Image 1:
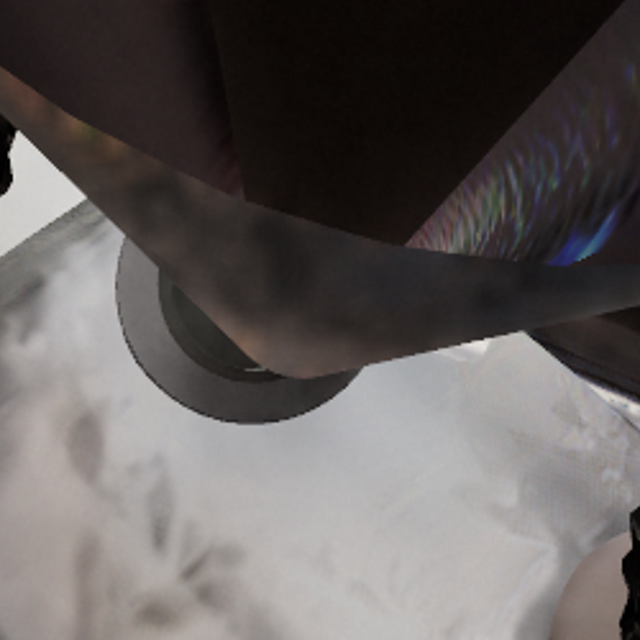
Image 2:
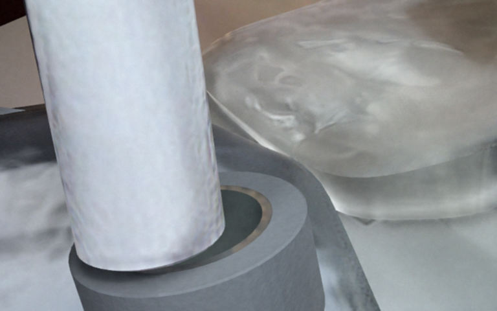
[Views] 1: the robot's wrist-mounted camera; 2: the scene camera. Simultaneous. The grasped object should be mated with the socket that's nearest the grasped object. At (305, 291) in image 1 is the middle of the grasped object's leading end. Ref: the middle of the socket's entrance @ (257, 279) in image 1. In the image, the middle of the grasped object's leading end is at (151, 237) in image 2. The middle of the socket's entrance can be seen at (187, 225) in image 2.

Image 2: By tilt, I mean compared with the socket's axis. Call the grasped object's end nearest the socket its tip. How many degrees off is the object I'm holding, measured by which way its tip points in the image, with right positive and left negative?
-5°

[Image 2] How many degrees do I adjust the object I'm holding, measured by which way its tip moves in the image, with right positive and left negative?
5°

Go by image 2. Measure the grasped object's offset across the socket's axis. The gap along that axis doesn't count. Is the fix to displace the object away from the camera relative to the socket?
Yes

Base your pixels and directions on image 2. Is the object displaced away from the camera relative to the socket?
No

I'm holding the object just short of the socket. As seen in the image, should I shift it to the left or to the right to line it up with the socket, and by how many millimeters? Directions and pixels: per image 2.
To the right, 13.4 mm

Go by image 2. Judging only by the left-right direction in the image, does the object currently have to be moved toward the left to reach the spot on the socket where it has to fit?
No

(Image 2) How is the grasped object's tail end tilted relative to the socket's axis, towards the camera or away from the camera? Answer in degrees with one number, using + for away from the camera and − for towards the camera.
3

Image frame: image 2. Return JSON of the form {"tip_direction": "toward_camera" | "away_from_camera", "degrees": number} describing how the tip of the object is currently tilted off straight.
{"tip_direction": "toward_camera", "degrees": 3}
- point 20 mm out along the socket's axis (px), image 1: (263, 273)
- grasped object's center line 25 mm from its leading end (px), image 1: (307, 283)
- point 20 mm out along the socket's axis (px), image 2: (174, 176)
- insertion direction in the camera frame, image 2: [0.20, 0.90, 0.39]
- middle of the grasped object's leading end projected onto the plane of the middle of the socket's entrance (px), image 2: (153, 244)
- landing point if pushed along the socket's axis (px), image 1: (303, 292)

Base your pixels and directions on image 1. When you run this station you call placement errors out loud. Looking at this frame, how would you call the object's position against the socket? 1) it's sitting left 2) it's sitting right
2
